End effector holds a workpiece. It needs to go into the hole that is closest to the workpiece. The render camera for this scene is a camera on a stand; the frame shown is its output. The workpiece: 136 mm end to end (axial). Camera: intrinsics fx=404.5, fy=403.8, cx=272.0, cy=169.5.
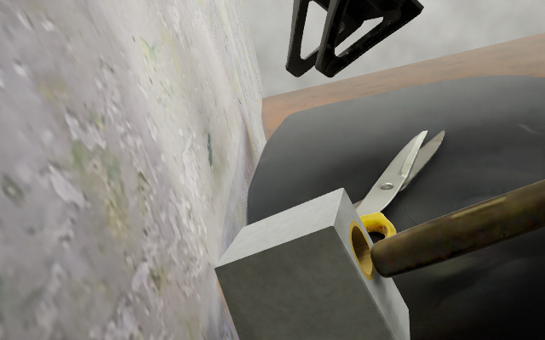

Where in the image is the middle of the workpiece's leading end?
(375, 262)
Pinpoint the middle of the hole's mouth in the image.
(362, 249)
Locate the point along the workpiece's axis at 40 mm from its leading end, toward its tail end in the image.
(506, 216)
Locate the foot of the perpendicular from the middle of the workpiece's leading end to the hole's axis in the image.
(367, 247)
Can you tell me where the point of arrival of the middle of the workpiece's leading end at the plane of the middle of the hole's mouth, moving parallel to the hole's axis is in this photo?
(370, 263)
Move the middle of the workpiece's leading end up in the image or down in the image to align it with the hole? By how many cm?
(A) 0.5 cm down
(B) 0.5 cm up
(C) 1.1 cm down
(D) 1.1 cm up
B
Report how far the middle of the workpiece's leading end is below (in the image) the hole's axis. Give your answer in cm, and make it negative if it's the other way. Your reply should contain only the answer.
0.5
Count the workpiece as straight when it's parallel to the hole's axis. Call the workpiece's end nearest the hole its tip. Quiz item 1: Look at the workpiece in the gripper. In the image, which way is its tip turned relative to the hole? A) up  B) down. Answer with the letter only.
B
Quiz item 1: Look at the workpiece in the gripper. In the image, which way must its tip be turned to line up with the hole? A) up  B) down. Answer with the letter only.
A
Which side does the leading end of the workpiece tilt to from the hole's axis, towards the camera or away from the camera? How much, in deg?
Away, 3°
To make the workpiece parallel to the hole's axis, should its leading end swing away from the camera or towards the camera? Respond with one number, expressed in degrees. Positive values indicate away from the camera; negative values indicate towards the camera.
-3
